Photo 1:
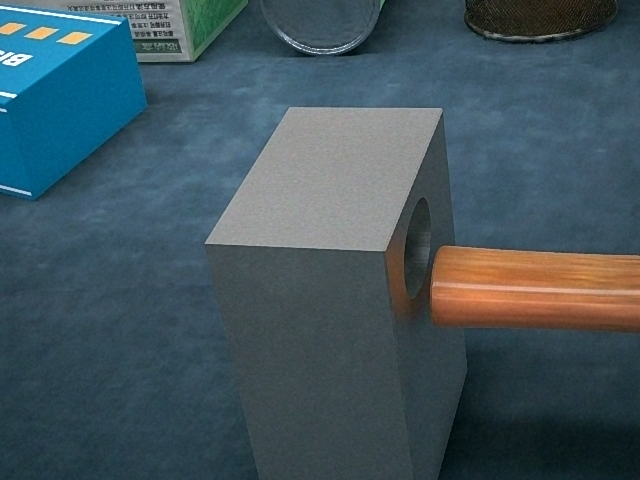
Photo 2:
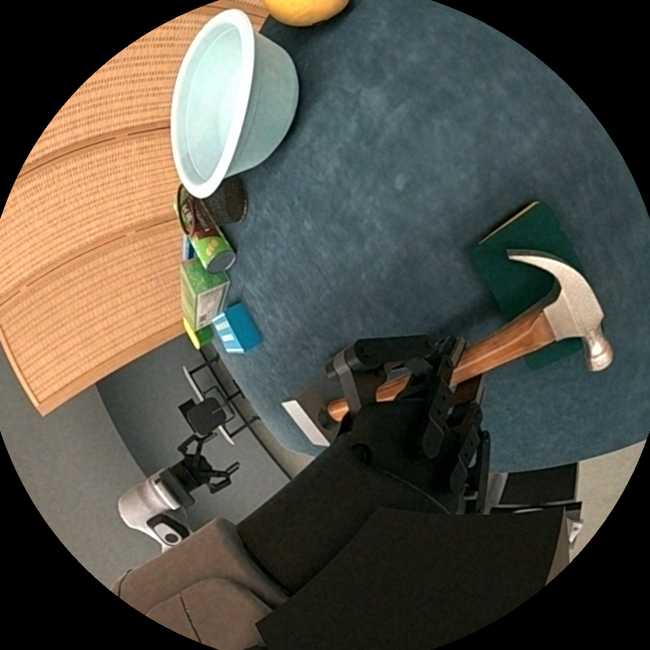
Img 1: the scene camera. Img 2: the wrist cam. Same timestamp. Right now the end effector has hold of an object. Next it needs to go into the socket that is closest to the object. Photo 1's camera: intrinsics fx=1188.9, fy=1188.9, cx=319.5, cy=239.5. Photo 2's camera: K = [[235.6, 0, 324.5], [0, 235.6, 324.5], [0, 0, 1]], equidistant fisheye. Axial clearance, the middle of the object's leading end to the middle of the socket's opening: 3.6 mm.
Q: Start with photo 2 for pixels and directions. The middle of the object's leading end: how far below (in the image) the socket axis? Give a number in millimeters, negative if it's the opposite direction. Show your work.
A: Leading end at [335, 411], socket at [327, 418]
Gap along the axis ≈ 3.6 mm
Pushed straight in, it lands at [334, 411]
Its miss has a component of 6.5 px toward the top of the picture
Scale that way ≈ 0.75 px/mm
Offset = 6.5 / 0.75 = 8.7 mm
=> -8.7
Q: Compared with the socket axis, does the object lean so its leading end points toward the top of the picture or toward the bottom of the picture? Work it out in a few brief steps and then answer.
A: Leading end at [335, 411]
50 mm back along its center line: [357, 404]
If it were straight, that would be at [358, 408]
The difference has a component of 4.1 px toward the top of the picture
At about 0.86 px/mm, that's 4.1 / 0.86 = 4.8 mm
Its rear end leans asin(4.8 / 50) = 6° that way, so its leading end points toward the bottom of the picture
=> down
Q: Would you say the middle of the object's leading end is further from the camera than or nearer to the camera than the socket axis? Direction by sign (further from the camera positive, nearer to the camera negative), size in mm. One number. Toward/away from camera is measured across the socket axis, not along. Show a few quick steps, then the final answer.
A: Photo 2: leading end at [335, 411], socket at [327, 418]
Photo 1: leading end at [435, 286], socket at [417, 247]
Let g be the gap along the axis, d the offset away from photo 2's camera, and s the offset downward in photo 2
s ≈ -8.7 mm
In photo 2 it looks 10.9 mm out along the axis: 0.5 g + 0.86 d + 0.02 s = 10.9
In photo 1 it looks 5.4 mm out along the axis: 0.97 g - 0.23 s = 5.4
Solving: g = 3.5 mm, d = 10.8 mm
=> 10.8
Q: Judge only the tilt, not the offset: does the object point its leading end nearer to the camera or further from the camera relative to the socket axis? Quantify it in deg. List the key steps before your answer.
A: If it were straight, the object would be seen about 32° from end-on
It's seen about 32° from end-on
Its rear end leans 32 - 32 = 0°
=> 0°
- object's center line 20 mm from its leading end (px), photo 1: [504, 288]
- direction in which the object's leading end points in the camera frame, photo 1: [-0.98, -0.03, 0.21]
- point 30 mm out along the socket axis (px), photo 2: [340, 418]
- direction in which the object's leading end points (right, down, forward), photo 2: [-0.47, 0.45, 0.76]
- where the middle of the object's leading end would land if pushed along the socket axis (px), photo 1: [423, 285]
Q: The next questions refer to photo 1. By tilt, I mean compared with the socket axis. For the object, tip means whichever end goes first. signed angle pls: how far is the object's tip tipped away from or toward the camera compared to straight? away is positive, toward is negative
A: -5°
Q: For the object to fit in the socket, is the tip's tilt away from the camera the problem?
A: No
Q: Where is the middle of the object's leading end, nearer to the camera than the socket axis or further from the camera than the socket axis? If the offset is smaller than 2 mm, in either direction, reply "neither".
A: further
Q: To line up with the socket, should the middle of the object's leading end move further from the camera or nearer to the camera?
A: nearer
